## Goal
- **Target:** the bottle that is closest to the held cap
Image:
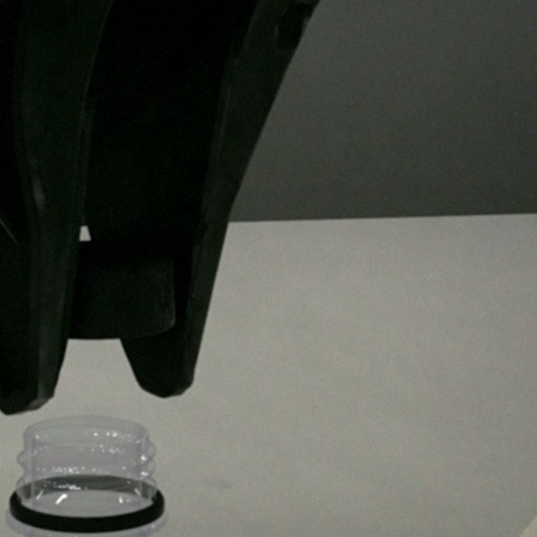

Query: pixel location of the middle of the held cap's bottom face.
(97, 323)
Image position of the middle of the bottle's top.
(86, 431)
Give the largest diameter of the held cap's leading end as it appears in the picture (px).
155 px
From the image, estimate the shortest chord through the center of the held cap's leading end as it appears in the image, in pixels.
32 px
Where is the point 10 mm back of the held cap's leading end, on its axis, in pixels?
(96, 273)
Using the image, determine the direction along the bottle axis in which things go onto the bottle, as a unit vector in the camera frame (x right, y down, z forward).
[0.00, 0.97, 0.24]
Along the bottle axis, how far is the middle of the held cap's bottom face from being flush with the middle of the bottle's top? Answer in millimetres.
23 mm
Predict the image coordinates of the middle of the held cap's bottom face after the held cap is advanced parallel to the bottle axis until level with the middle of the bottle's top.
(97, 436)
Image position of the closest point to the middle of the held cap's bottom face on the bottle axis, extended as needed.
(85, 320)
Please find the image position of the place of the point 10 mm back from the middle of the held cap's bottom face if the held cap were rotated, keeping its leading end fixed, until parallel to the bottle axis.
(97, 273)
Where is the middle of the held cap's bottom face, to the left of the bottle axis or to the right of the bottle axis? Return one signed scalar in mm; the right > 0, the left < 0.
+2
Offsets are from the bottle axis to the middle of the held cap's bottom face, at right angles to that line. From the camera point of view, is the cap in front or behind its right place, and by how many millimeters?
In front, 3 mm
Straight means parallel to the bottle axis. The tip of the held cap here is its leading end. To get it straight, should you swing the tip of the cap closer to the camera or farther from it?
farther
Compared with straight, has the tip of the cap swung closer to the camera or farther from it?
closer
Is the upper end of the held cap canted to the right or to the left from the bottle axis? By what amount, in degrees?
left, 0.7°
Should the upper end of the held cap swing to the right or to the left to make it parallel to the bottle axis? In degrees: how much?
right, 0.7°
